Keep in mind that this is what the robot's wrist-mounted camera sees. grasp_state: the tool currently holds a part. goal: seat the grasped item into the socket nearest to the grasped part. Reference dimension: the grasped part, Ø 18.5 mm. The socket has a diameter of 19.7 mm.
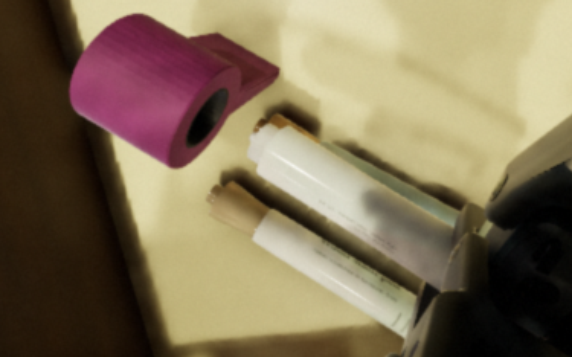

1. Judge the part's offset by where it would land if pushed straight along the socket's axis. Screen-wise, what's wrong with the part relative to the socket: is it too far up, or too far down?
It's too far up on the screen.
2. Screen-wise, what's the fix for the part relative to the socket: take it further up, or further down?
Take it further down on the screen.
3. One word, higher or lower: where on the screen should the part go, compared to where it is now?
lower
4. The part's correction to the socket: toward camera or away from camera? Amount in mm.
Toward camera, 6.8 mm.
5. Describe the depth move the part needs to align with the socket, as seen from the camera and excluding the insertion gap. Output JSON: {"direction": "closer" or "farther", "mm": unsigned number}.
{"direction": "closer", "mm": 6.8}
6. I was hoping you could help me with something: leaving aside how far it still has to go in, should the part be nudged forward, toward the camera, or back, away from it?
forward
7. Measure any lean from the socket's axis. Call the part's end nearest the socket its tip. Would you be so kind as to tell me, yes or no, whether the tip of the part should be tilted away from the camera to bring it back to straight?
No
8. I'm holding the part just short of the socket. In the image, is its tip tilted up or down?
Up
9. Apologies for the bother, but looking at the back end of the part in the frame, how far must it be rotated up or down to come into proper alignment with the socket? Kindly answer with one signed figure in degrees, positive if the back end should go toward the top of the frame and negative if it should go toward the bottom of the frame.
+2°
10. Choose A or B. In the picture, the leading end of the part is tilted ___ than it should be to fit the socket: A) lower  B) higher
B
